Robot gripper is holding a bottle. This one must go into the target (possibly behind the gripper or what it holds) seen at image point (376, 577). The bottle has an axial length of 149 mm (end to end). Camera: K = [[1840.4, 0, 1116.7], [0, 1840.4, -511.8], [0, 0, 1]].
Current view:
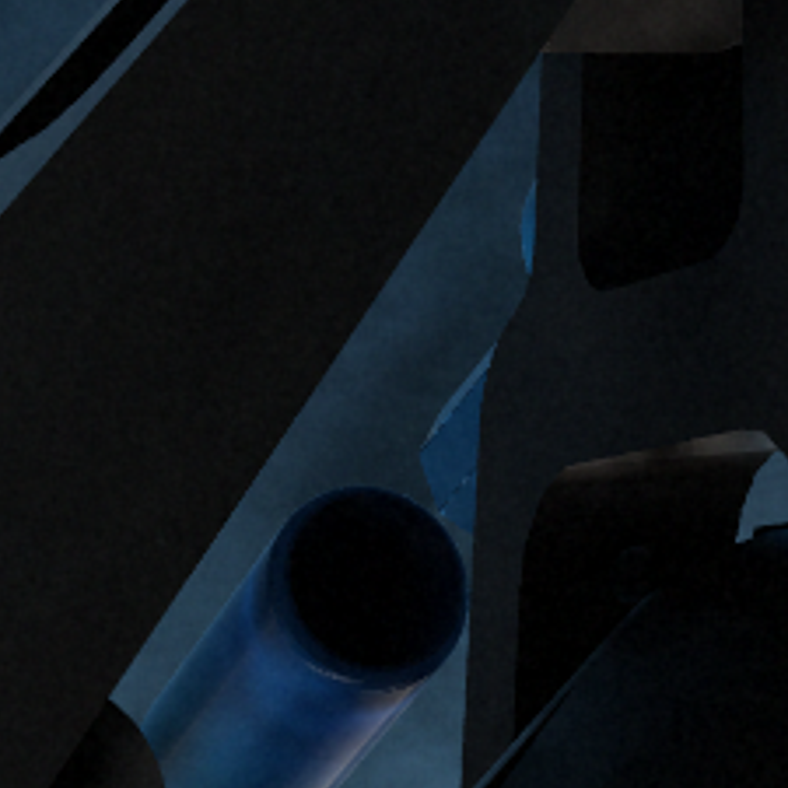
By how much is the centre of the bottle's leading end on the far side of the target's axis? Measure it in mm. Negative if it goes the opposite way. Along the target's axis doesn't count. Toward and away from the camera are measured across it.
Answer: 1.8

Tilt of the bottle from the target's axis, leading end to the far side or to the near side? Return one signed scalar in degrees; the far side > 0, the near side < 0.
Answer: 0

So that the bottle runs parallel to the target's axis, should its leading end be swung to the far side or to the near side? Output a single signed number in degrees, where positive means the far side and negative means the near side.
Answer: 0

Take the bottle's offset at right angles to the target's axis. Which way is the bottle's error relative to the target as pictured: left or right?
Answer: Right

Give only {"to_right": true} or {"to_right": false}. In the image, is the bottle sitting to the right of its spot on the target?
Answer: {"to_right": true}
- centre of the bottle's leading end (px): (494,471)
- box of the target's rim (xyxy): [289, 495, 458, 666]
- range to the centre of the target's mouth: 19.1 cm
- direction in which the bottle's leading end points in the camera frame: [-0.61, 0.77, 0.20]
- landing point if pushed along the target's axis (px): (407,580)
